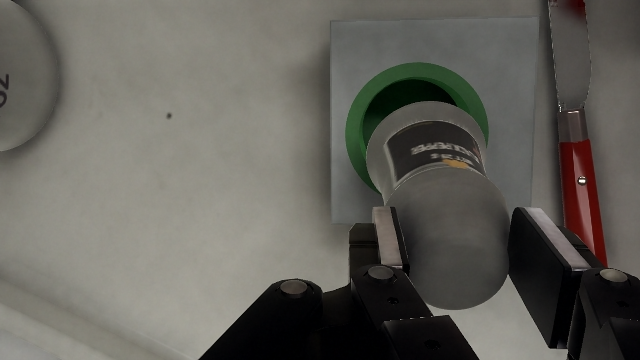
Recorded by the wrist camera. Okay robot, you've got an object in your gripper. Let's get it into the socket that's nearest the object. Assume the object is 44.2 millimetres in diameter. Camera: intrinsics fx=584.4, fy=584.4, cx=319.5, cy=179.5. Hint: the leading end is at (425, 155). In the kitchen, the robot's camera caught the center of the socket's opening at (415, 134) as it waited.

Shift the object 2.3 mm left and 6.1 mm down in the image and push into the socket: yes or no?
No. That move goes the wrong way. Tilt the object's rear end 4 degrees left and 22 degrees up in the image, pivoting on its leading end. Shift the object 2.3 mm left and 6.1 mm up in the image. Then push it straight in.

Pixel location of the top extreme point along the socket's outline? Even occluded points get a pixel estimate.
(417, 76)

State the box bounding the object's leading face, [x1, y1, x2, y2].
[365, 100, 484, 204]

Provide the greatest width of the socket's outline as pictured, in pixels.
116

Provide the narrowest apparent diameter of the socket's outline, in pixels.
113

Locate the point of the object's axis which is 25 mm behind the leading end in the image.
(434, 189)

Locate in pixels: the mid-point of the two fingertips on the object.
(451, 238)

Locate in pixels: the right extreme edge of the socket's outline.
(474, 134)

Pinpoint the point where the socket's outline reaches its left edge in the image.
(358, 134)

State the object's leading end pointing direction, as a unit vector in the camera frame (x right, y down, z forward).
[0.03, -0.50, 0.86]

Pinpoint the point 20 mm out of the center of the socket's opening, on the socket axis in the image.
(418, 137)

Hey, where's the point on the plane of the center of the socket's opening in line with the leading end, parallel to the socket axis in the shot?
(421, 149)
